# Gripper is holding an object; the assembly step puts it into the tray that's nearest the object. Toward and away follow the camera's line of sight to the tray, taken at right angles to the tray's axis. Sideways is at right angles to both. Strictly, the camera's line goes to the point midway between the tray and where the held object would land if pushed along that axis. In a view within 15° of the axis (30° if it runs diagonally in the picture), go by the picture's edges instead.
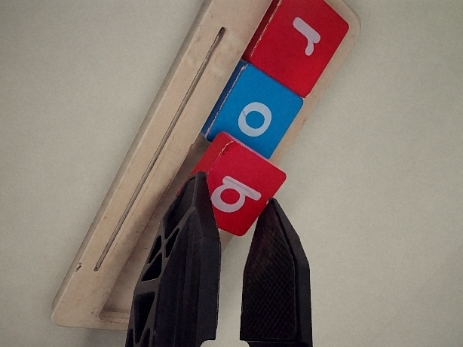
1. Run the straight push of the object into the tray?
No. Turn the object 6 degrees counterclockwise, as seen from its rear end. Move the object 30.9 mm left and 24.1 mm farther from the camera. Then push it straight in.
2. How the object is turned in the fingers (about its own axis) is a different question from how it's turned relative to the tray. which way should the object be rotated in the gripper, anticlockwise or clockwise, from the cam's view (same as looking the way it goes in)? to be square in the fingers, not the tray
anticlockwise
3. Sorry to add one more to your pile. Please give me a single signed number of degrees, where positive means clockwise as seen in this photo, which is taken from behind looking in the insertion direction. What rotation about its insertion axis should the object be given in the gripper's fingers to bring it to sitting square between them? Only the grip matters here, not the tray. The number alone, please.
-6
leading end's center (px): (227, 181)
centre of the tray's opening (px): (177, 242)
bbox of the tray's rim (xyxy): [96, 133, 261, 324]
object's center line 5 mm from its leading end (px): (232, 187)
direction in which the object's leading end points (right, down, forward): [-0.40, -0.46, 0.79]
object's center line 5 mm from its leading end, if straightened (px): (232, 187)
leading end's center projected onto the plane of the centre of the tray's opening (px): (217, 168)
